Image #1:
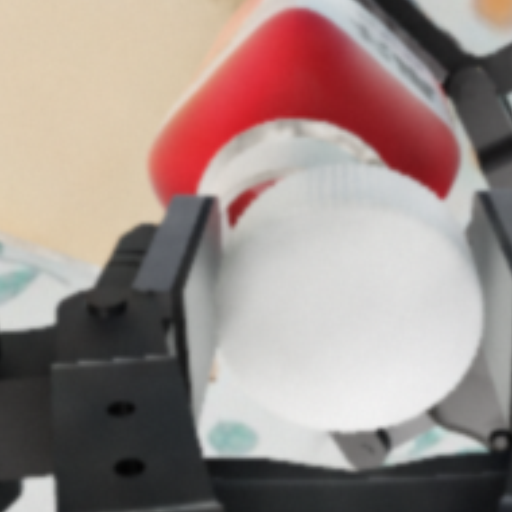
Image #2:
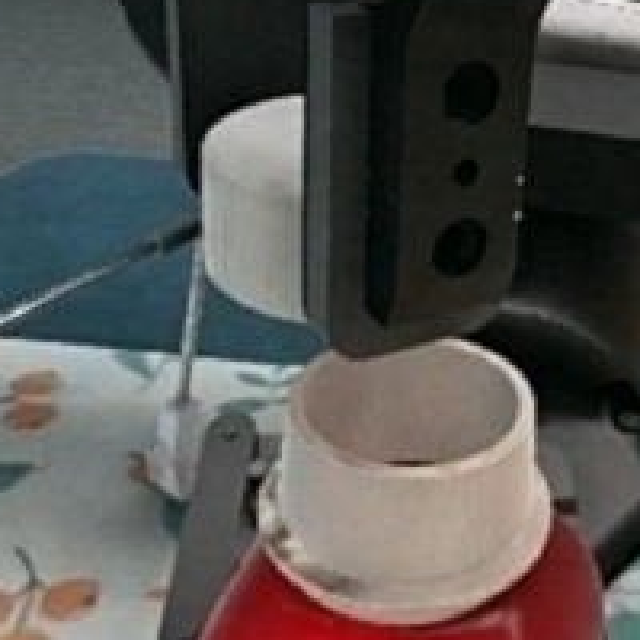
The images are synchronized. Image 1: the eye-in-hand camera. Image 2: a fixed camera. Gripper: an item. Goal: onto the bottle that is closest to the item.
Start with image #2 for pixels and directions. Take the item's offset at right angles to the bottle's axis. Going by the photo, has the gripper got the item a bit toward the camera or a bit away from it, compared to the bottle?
A bit away from the camera, 6.8 mm.
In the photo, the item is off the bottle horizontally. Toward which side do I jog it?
The right side
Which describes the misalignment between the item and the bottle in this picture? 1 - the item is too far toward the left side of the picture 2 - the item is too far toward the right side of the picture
1
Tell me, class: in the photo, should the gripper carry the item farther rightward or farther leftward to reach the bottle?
It should carry it farther rightward.
